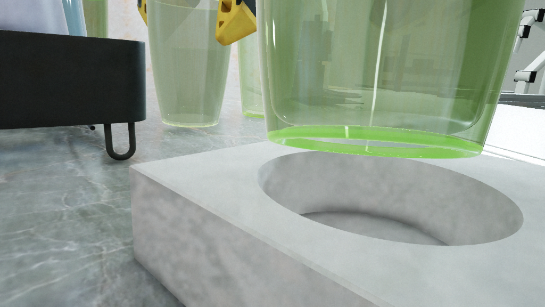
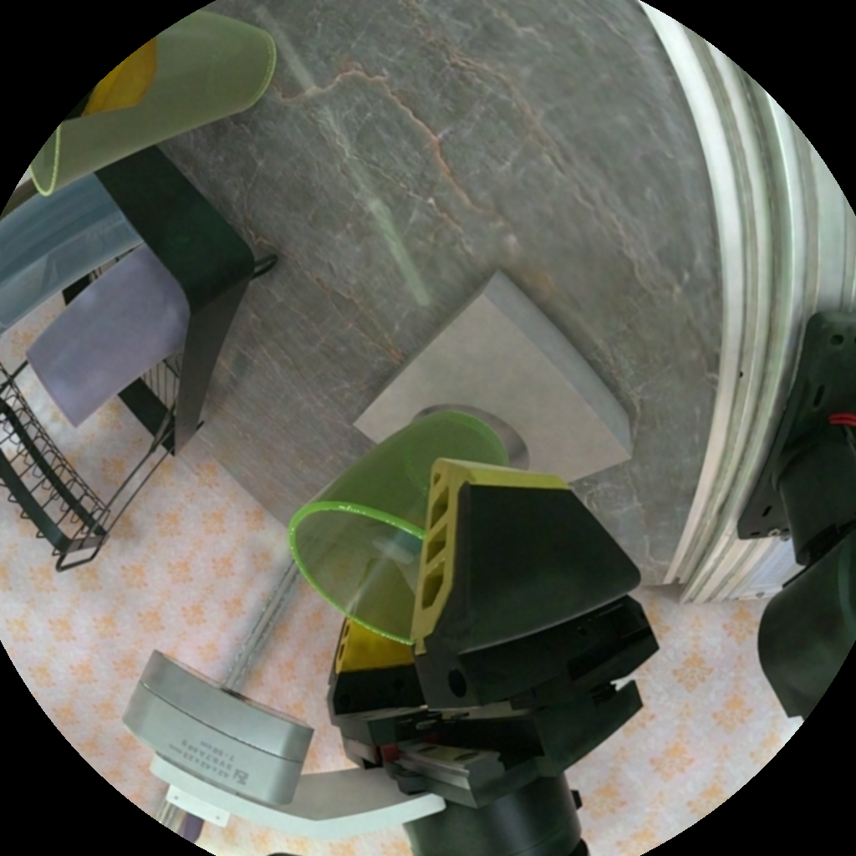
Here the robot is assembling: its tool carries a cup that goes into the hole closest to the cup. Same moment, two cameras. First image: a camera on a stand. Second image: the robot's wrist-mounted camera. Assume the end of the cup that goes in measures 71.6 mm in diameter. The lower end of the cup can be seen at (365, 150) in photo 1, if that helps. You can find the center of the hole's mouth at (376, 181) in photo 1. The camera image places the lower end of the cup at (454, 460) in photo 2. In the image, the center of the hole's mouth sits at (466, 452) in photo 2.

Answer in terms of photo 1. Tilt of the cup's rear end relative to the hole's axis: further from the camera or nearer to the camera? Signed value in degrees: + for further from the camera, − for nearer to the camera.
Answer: 17.3
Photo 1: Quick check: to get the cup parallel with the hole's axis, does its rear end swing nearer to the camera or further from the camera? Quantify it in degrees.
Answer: Nearer, 17.3°
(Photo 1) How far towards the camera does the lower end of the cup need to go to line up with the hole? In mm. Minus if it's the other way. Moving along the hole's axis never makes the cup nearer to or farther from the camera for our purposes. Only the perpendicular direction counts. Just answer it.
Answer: 1.4
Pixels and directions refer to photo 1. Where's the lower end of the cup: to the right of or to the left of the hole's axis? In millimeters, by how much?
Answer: Left, 4.6 mm
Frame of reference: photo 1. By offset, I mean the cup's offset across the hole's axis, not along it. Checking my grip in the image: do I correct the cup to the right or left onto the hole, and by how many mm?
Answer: Right, 4.6 mm
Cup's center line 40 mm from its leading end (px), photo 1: (374, 23)
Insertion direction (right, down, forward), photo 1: [-0.06, 0.96, 0.26]
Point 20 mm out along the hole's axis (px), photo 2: (455, 480)
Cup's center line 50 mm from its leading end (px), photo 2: (422, 519)
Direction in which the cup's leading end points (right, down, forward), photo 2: [0.35, -0.45, 0.82]
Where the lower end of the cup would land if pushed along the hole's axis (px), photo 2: (459, 448)
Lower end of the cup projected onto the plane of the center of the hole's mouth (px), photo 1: (361, 177)
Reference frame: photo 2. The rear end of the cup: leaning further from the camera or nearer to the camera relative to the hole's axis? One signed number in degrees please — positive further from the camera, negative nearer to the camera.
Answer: -17.5
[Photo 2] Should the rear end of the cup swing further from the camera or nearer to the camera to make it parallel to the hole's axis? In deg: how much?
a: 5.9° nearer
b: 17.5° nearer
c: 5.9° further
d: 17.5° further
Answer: d
